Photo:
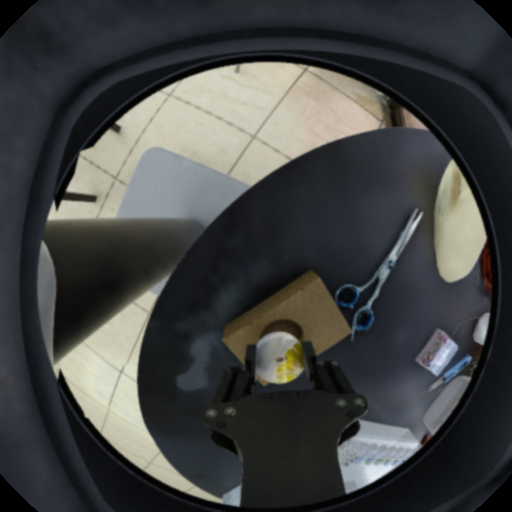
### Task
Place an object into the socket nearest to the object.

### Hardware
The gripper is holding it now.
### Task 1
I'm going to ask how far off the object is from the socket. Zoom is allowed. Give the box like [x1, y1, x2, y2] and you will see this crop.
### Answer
[220, 280, 330, 390]
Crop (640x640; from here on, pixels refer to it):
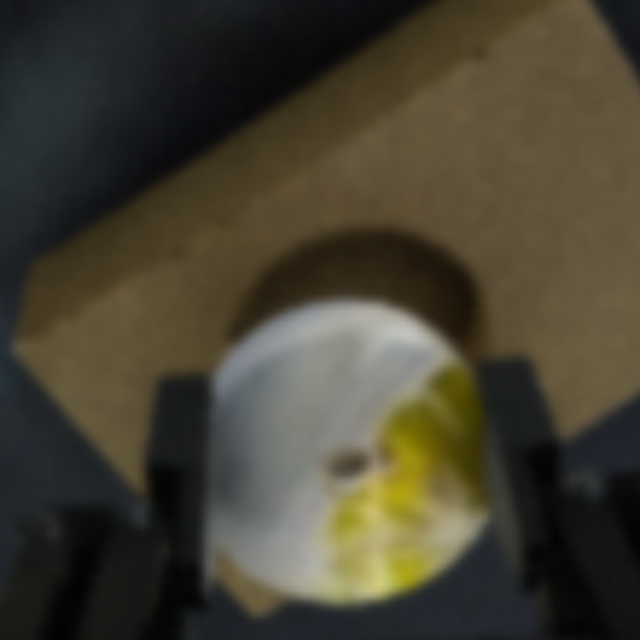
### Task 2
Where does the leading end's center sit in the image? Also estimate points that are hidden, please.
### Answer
(341,431)
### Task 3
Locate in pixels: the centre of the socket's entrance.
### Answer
(361,345)
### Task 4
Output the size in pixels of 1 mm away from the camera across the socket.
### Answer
5.3
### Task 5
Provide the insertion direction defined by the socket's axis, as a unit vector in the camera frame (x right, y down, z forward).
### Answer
[-0.03, -0.15, 0.99]
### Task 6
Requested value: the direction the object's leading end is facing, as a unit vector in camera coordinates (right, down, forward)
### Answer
[0.04, 0.10, 0.99]
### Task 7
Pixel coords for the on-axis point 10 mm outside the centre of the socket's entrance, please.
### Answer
(369,376)
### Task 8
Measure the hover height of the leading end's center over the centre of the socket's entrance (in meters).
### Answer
0.020 m
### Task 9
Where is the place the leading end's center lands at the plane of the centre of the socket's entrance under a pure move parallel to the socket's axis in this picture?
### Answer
(327,365)
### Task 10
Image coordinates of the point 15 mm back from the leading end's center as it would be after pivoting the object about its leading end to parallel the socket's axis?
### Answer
(354,489)
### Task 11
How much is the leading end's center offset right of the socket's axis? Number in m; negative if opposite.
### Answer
-0.006
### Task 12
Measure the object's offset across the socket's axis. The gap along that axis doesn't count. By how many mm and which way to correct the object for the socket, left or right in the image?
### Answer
6 mm right
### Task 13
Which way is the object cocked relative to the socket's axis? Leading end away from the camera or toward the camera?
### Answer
away
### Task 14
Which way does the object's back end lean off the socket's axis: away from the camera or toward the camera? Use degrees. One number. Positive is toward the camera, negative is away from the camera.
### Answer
14.9
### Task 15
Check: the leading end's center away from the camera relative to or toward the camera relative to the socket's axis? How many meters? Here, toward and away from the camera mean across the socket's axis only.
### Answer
away, 0.002 m
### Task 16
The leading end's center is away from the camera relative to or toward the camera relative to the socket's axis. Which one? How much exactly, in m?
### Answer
away, 0.002 m
